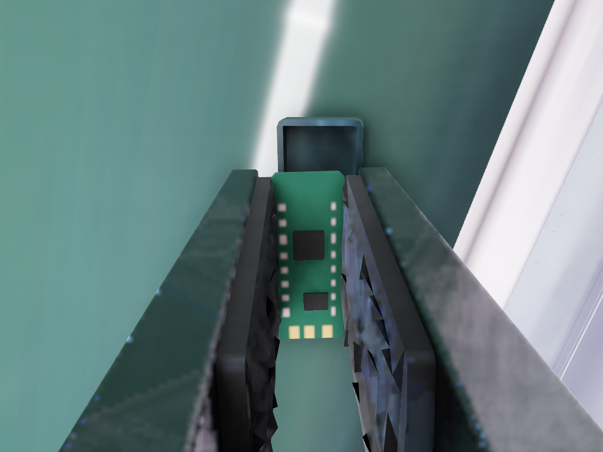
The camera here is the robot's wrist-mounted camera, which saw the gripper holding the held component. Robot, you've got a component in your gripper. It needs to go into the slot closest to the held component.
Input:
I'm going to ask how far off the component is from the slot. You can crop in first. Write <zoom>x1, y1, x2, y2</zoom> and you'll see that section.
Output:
<zoom>130, 50, 490, 410</zoom>
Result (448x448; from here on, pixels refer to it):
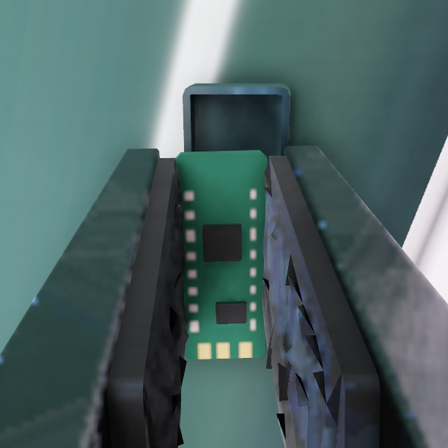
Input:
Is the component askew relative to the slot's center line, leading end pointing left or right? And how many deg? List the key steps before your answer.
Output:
Leading end at (222, 259)
10 mm back along its center line: (224, 297)
If it were straight, that would be at (210, 292)
The difference has a component of 14.9 px right
At about 8.88 px/mm, that's 14.9 / 8.88 = 1.7 mm
Its rear end leans asin(1.7 / 10) = 10° that way, so its leading end points left
So: 10° left
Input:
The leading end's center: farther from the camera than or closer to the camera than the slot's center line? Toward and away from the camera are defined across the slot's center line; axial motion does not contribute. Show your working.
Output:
Leading end at (222, 259), slot at (235, 199)
Gap along the axis ≈ 14.8 mm
Pushed straight in, it lands at (235, 221)
Its miss has a component of 20.7 px farther from the camera
Scale that way ≈ 6.33 px/mm
Offset = 20.7 / 6.33 = 3.3 mm
So: farther
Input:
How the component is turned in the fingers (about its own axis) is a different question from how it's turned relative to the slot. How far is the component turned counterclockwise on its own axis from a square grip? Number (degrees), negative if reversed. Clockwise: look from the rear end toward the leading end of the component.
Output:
0
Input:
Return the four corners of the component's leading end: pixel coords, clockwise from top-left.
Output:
(174, 152), (266, 149), (264, 352), (183, 354)
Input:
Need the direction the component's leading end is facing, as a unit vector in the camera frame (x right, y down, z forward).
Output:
[-0.01, -0.38, 0.93]
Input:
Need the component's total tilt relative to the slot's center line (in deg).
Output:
10
